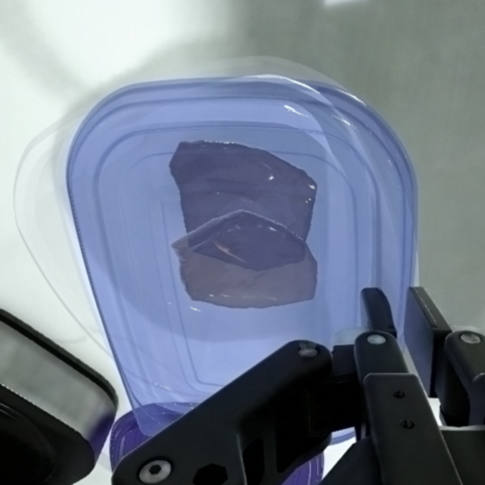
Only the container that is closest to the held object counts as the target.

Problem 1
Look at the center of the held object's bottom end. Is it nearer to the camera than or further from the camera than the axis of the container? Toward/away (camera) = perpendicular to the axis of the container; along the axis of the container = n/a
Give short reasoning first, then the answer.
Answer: Leading end at (248, 301), container at (224, 295)
Gap along the axis ≈ 8.4 mm
Pushed straight on, it lands at (250, 288)
Its miss has a component of 12.3 px nearer to the camera
Scale that way ≈ 1.94 px/mm
Offset = 12.3 / 1.94 = 6.3 mm
So: nearer

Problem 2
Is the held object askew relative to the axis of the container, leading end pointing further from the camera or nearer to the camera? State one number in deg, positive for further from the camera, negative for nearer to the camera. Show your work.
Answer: If it were straight, the held object would be seen about 40° from end-on
It's seen about 39° from end-on
Its rear end leans 40 - 39 = 1° nearer to the camera, so its leading end points further from the camera
So: 1

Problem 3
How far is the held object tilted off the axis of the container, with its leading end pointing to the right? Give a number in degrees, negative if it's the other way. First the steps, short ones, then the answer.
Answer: Leading end at (248, 301)
10 mm back along its center line: (242, 318)
If it were straight, that would be at (244, 319)
The difference has a component of 1.8 px to the left
At about 2.75 px/mm, that's 1.8 / 2.75 = 0.7 mm
Its rear end leans asin(0.7 / 10) = 4° that way, so its leading end points to the right
So: 4
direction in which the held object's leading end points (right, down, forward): [0.08, -0.51, 0.86]
